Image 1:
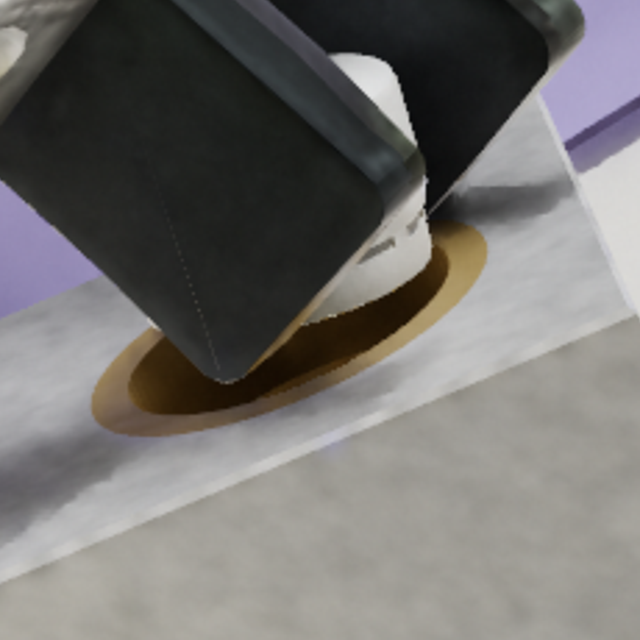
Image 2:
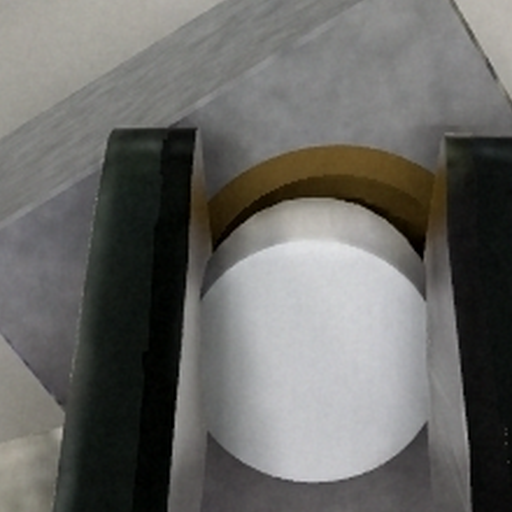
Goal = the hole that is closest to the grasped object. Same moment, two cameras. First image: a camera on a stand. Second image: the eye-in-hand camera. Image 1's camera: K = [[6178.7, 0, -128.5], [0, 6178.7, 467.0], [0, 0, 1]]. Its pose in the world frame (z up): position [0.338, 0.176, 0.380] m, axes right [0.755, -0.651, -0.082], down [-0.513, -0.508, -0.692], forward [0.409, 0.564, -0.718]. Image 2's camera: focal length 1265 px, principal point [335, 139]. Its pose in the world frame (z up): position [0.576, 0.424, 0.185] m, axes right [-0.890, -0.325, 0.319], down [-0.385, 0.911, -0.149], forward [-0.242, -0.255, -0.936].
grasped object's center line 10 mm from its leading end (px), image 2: [314, 348]
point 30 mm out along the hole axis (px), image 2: [376, 491]
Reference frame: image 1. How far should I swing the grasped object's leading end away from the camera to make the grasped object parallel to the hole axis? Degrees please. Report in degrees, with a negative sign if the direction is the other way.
+1
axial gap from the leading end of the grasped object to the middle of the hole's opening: 2 mm
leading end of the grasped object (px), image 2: [316, 306]
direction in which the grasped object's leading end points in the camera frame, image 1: [0.25, 0.92, 0.31]
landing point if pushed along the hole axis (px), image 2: [314, 293]
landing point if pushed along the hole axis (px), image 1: [302, 313]
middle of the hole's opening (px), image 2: [332, 297]
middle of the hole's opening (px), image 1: [287, 326]
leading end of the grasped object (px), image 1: [289, 283]
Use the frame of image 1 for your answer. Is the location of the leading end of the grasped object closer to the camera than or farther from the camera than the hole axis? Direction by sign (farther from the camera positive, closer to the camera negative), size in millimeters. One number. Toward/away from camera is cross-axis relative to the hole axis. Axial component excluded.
+1
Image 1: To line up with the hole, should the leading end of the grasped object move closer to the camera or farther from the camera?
closer
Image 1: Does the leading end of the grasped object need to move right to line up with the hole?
no
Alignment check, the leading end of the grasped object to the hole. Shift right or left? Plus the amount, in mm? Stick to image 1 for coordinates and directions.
1 mm left
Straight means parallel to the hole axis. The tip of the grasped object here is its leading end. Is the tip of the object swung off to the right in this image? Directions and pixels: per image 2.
Yes.
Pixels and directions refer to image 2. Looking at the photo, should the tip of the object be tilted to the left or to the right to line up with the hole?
To the left.
